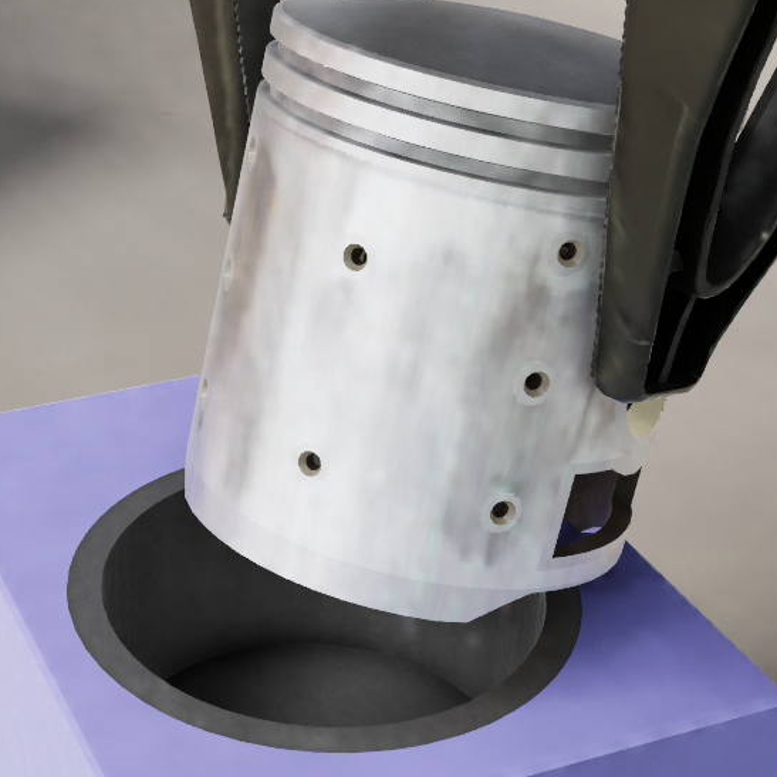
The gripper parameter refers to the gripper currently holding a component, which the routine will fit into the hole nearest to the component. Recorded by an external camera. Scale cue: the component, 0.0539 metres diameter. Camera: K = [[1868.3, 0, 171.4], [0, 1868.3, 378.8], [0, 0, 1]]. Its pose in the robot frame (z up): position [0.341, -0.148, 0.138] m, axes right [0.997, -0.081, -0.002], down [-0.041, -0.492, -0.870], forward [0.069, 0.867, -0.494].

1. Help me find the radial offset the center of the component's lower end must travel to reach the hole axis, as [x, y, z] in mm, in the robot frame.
[-9.3, -2.0, 0.0]
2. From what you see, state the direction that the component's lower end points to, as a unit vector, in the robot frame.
[-0.19, -0.14, -0.97]
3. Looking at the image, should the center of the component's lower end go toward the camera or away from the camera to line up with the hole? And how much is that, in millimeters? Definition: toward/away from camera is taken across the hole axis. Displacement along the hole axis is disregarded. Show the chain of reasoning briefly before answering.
Lower end at x=396, y=517, hole at x=322, y=582
Gap along the axis ≈ 7.9 mm
Pushed straight in, it lands at x=392, y=569
Its miss has a component of 17.7 px away from the camera
Scale that way ≈ 4.67 px/mm
Offset = 17.7 / 4.67 = 3.8 mm
Answer: toward, 3.8 mm
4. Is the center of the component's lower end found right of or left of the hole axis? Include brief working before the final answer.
Lower end at x=396, y=517, hole at x=322, y=582
Gap along the axis ≈ 7.9 mm
Pushed straight in, it lands at x=392, y=569
Its miss has a component of 69.9 px right
Scale that way ≈ 8.06 px/mm
Offset = 69.9 / 8.06 = 8.7 mm
Answer: right
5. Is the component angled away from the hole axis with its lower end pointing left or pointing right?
left
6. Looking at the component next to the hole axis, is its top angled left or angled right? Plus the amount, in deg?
right, 9°
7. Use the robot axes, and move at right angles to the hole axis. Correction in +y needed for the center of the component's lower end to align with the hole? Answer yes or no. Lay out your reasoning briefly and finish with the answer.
Move right ≈ -8.7 mm, along [0.98, -0.20, 0.00]
Move away from the camera ≈ -3.8 mm, along [0.20, 0.98, 0.00]
y: -8.7 × -0.2 + -3.8 × 0.98 = -2.0 mm
Answer: no
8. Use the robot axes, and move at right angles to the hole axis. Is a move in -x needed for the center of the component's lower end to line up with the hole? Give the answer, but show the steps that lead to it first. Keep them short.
Move right ≈ -8.7 mm, along [0.98, -0.20, 0.00]
Move away from the camera ≈ -3.8 mm, along [0.20, 0.98, 0.00]
x: -8.7 × 0.98 + -3.8 × 0.2 = -9.3 mm
Answer: yes
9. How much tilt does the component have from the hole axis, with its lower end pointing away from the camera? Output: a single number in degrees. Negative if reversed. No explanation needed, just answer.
-10
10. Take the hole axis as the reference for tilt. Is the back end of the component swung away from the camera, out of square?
Yes
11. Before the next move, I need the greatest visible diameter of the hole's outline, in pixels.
445 px
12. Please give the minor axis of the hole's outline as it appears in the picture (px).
260 px
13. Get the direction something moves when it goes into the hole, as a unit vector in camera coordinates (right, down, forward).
[0.00, 0.87, 0.49]
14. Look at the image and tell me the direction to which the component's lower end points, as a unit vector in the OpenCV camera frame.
[-0.17, 0.92, 0.34]
